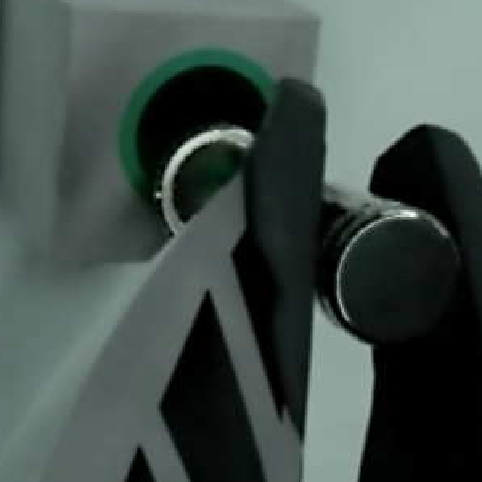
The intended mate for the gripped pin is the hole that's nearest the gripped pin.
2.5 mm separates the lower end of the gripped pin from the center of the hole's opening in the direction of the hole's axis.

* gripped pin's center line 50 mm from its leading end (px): [360, 261]

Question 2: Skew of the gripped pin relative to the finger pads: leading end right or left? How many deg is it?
right, 1°
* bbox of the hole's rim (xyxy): [135, 65, 271, 203]

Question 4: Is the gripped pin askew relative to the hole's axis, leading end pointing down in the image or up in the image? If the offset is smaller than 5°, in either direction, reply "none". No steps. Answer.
down

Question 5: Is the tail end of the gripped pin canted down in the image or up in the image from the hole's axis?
up
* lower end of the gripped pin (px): [215, 188]
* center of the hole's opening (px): [204, 135]
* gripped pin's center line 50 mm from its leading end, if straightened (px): [407, 362]

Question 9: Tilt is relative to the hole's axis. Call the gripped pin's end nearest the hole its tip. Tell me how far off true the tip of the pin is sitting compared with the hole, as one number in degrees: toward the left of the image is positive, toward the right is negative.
-5°

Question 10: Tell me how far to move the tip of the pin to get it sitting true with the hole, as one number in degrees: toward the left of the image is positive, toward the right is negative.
5°
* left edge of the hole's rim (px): [135, 144]
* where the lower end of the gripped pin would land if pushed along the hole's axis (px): [209, 182]
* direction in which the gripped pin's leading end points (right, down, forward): [-0.30, -0.10, 0.95]

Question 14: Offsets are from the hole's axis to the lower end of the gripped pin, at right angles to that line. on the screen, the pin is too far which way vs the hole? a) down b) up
a

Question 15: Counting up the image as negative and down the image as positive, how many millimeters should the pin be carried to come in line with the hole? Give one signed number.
-6.1 mm
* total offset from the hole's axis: 6.2 mm
